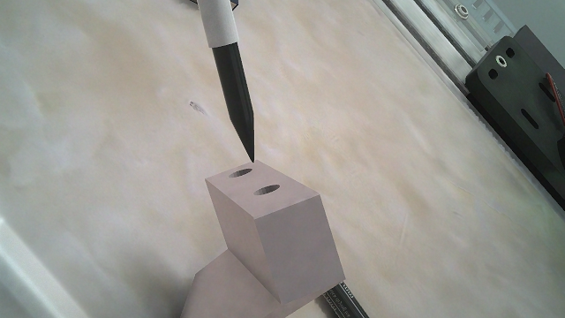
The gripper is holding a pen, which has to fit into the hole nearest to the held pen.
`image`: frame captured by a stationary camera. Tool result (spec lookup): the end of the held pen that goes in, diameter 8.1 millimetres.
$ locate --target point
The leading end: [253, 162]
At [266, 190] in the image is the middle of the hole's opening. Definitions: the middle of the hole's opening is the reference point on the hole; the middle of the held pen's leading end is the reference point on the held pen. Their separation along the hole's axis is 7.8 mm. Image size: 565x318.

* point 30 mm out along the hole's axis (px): [238, 101]
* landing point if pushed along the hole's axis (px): [260, 184]
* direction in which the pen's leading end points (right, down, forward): [0.22, 0.94, 0.24]

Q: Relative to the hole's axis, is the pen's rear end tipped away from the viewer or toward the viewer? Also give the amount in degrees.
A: toward, 2°

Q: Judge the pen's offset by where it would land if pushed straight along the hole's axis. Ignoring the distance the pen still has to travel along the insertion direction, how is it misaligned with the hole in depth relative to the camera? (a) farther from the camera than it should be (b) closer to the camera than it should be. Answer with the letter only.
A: a
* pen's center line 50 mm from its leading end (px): [216, 12]

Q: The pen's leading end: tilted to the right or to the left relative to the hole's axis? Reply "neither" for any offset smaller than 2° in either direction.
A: left
